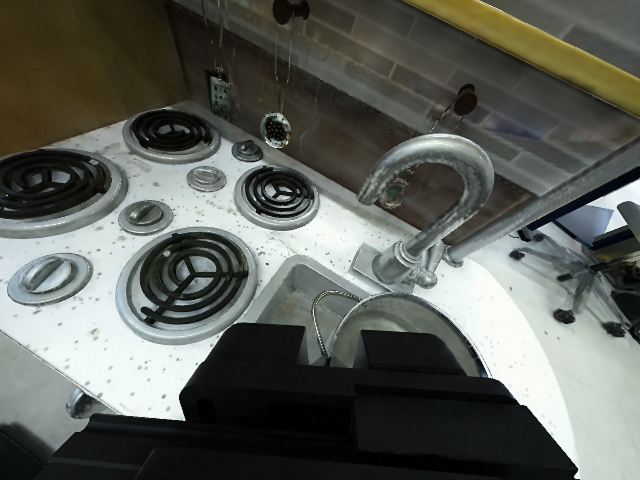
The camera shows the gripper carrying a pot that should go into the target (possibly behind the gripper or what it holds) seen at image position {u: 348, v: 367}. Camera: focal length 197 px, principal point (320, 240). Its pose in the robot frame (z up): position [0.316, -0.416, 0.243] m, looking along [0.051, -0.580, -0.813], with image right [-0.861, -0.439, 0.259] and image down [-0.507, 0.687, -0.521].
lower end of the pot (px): (378, 378)
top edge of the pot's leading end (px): (372, 320)
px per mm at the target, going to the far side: 0.9
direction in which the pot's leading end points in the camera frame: [-0.18, 0.53, 0.83]
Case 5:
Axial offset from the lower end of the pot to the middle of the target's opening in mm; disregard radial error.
Unclear at this size: probably 27 to 54 mm. A closer look would settle it.
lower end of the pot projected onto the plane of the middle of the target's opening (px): (362, 377)
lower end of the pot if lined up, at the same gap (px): (362, 367)
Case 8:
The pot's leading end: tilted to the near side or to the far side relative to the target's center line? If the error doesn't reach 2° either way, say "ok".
far side
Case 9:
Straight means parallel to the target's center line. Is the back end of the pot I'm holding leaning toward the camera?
Yes.
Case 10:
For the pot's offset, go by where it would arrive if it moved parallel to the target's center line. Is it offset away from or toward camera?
Away
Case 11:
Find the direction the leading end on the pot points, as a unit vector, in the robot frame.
[-0.07, -0.03, -1.00]
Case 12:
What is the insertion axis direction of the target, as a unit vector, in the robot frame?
[0.00, 0.00, -1.00]
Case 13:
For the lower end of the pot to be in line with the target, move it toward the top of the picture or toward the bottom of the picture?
up
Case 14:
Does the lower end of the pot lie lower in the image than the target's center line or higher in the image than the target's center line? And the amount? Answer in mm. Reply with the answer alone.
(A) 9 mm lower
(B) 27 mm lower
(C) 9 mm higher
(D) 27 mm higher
A
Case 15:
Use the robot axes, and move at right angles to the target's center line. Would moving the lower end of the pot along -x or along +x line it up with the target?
+x
